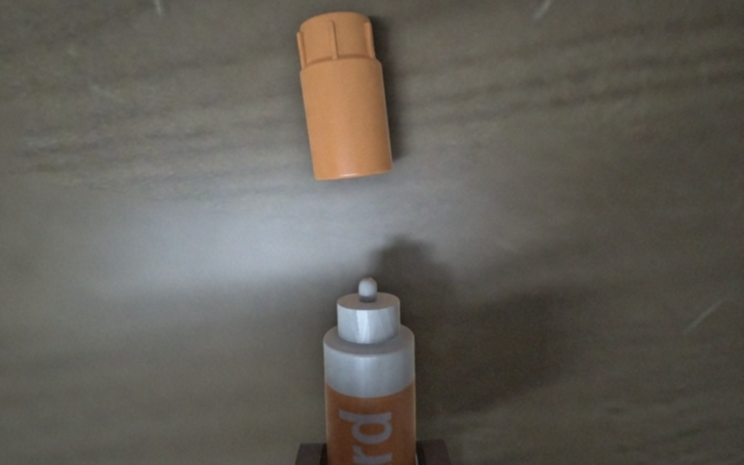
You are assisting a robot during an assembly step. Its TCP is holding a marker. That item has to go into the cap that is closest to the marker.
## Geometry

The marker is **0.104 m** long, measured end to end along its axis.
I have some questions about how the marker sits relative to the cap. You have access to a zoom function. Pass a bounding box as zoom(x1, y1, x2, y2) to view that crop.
zoom(160, 35, 590, 465)
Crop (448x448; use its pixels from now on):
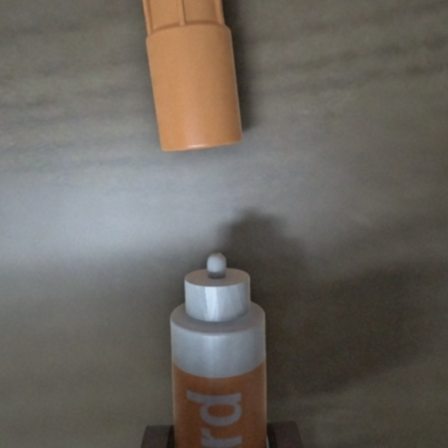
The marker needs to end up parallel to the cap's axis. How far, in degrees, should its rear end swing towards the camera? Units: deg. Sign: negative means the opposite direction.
-8
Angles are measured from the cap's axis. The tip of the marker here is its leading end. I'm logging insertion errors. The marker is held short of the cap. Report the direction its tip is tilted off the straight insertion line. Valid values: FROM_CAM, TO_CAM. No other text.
FROM_CAM
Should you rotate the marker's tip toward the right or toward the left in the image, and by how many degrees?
Toward the left, 6°
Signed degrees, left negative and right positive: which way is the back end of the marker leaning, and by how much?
-6°
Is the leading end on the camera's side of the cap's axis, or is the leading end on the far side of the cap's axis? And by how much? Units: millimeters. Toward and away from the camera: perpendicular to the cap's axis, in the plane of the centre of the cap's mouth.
Unclear from this view: somewhere between 19.0 mm to the camera's side and 6.0 mm to the camera's side. A closer look or another angle would help.
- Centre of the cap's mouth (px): (202, 145)
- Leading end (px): (216, 253)
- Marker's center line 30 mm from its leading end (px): (220, 400)
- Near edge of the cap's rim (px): (202, 147)
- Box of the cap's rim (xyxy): [167, 140, 236, 150]
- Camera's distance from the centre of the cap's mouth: 7.5 cm
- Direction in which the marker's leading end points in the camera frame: [-0.02, -0.99, -0.10]
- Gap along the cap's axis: 20.0 mm
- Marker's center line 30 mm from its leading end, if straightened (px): (233, 386)
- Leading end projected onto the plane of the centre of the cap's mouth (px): (203, 148)
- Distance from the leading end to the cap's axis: 8.6 mm
